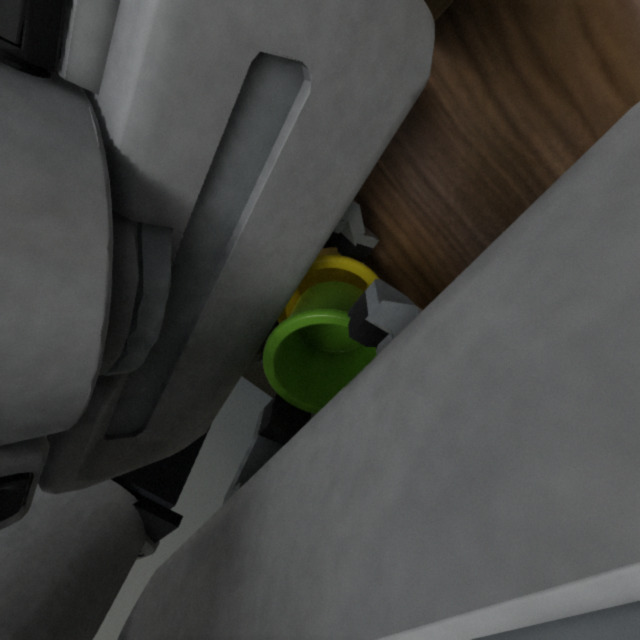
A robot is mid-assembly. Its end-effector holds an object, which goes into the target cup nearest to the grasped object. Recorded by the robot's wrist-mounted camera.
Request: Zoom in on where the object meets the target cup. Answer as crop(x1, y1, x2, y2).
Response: crop(240, 240, 410, 410)
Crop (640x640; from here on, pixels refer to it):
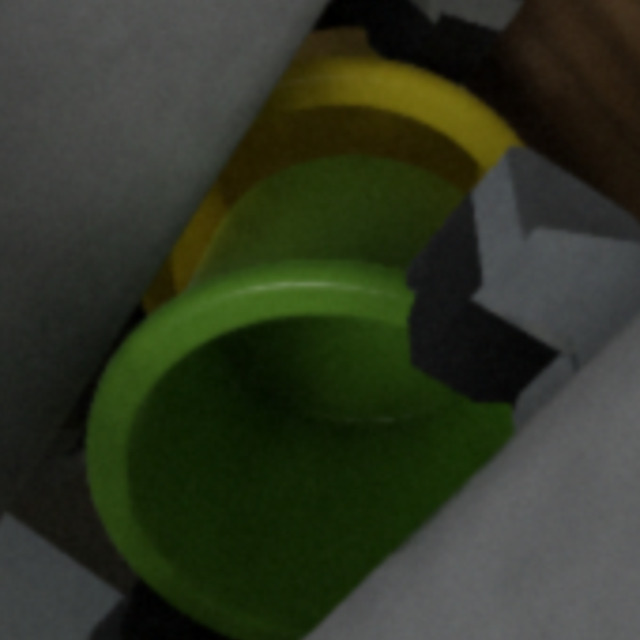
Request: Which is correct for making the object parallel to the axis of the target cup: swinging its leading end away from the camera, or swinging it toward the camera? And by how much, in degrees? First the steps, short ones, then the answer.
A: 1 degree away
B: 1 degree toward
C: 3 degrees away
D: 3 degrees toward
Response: If it were straight, the object would be seen about 29° from end-on
It's seen about 32° from end-on
Its tail end leans 32 - 29 = 3° away from the camera, so its leading end points toward the camera
Answer: C
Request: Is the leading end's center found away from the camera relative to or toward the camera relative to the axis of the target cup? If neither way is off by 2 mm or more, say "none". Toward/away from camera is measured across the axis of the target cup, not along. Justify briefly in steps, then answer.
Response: Leading end at (357, 297), target cup at (343, 270)
Gap along the axis ≈ 5.1 mm
Pushed straight in, it lands at (357, 278)
Its miss has a component of 7.4 px away from the camera
Scale that way ≈ 6.83 px/mm
Offset = 7.4 / 6.83 = 1.1 mm
Answer: none
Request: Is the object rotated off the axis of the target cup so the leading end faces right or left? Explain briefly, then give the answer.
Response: Leading end at (357, 297)
30 mm back along its center line: (337, 447)
If it were straight, that would be at (354, 438)
The difference has a component of 17.2 px left
At about 9.59 px/mm, that's 17.2 / 9.59 = 1.8 mm
Its tail end leans asin(1.8 / 30) = 3° that way, so its leading end points right
Answer: Right
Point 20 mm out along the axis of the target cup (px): (339, 351)
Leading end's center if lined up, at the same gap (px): (342, 289)
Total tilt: 4 degrees
